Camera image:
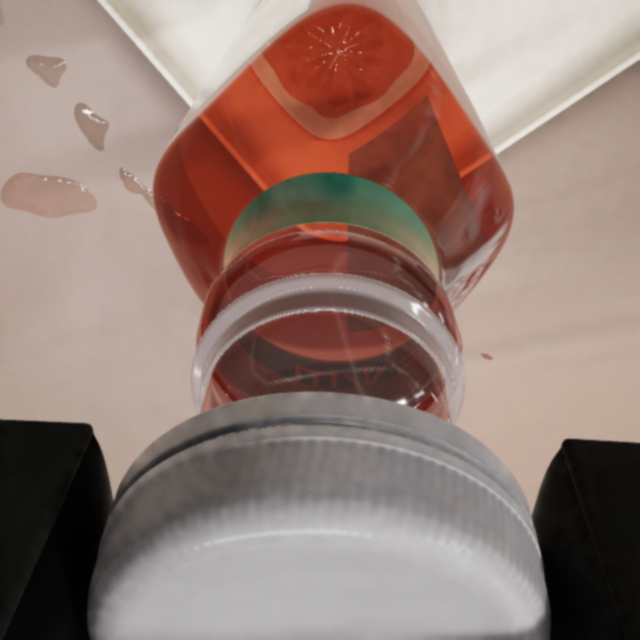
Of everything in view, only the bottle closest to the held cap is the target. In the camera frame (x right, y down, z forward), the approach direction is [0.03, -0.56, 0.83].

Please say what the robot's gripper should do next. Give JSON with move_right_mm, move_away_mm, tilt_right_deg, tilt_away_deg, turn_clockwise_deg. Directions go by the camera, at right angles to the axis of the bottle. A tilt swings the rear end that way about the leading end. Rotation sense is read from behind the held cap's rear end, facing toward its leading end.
{"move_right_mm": 0.0, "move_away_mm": 12.0, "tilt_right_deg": 0, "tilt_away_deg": -1, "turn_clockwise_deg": 0}

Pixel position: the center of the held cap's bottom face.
(320, 545)

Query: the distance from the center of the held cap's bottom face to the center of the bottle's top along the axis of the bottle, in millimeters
22 mm

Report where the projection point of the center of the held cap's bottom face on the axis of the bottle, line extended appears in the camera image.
(318, 618)

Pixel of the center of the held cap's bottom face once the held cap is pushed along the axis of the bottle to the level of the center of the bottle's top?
(326, 395)
